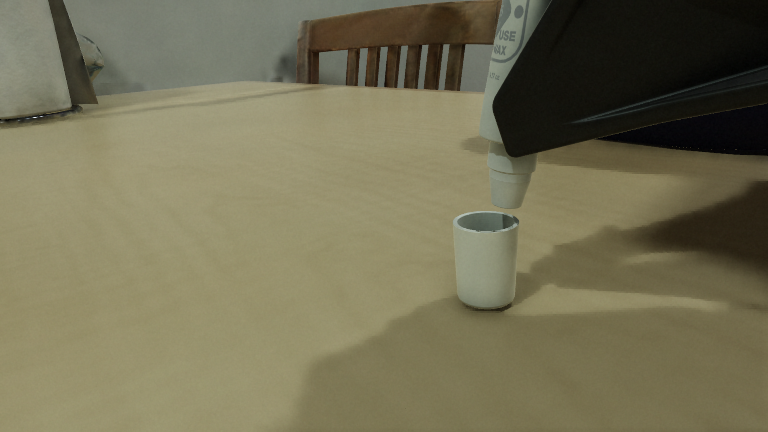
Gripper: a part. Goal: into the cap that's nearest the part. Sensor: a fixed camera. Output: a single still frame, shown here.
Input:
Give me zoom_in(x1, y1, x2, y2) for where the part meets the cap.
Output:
zoom_in(410, 110, 580, 280)
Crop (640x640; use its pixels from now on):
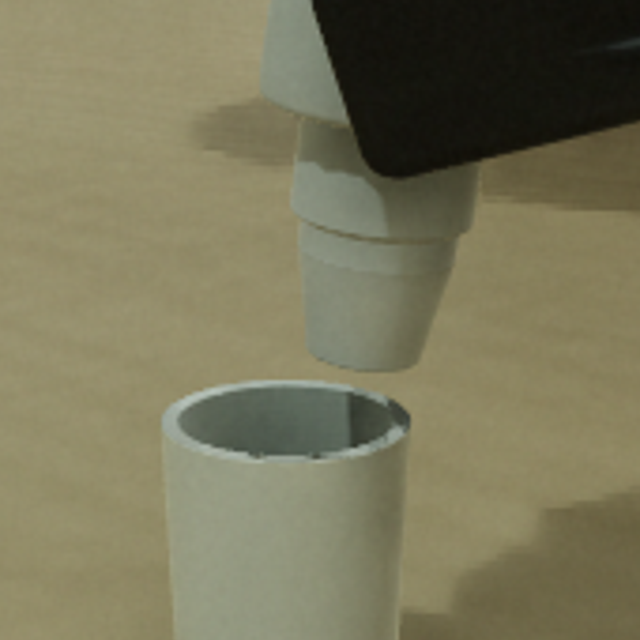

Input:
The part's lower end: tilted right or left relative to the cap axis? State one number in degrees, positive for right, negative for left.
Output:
-6

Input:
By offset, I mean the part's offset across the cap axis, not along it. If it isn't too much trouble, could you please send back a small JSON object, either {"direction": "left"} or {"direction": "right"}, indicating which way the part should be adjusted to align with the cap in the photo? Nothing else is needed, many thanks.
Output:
{"direction": "left"}

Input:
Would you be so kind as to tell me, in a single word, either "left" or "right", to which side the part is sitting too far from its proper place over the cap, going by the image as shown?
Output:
right
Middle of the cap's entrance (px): (284, 419)
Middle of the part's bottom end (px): (362, 360)
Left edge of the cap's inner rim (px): (178, 418)
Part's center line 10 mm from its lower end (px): (383, 198)
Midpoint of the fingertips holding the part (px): (350, 29)
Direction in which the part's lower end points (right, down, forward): [-0.04, 0.93, 0.36]
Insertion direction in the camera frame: [0.06, 0.95, 0.31]
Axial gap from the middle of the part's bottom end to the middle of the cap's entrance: 3.8 mm
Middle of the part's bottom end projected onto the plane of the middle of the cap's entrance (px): (361, 419)
